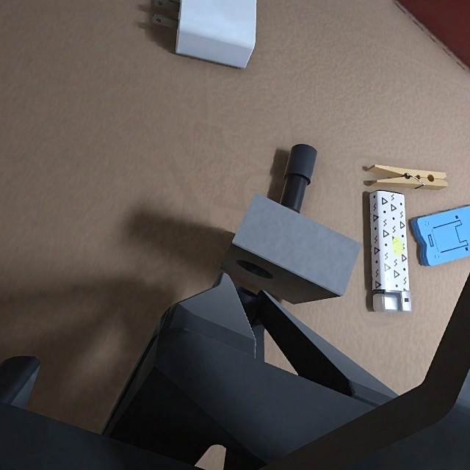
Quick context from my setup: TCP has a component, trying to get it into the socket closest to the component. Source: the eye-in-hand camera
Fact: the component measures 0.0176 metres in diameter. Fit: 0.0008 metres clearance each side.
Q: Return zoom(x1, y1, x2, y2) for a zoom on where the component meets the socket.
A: zoom(200, 220, 300, 320)
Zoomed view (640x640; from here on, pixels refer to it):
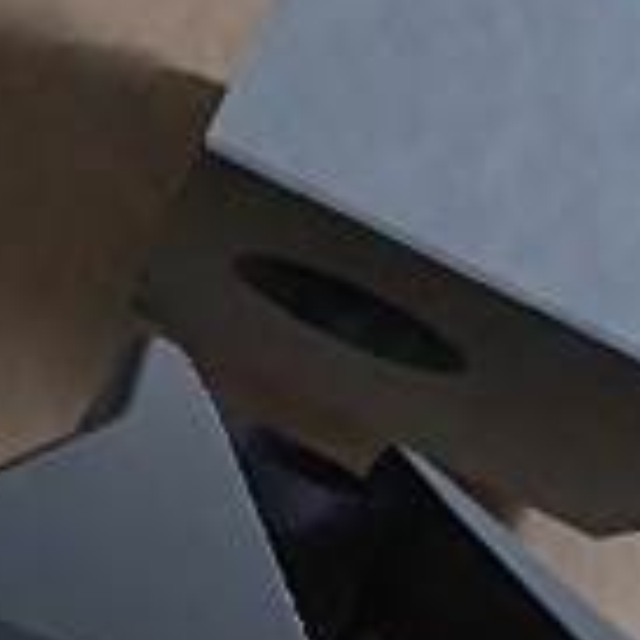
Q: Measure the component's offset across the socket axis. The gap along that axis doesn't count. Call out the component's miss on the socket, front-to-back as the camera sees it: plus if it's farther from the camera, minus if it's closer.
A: -9.9 mm
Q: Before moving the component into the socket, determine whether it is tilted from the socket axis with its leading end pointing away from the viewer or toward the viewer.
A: toward
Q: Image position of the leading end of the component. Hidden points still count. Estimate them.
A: [277, 448]
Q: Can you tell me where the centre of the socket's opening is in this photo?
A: [348, 315]
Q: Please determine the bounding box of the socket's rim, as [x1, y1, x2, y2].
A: [231, 253, 467, 374]
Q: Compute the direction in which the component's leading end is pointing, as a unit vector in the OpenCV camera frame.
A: [0.42, -0.91, 0.02]
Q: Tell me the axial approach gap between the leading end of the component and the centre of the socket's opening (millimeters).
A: 12.7 mm
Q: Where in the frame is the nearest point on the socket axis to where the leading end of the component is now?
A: [278, 471]
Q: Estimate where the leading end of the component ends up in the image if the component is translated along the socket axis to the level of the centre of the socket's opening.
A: [352, 283]
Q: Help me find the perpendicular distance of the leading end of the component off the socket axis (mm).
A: 9.9 mm
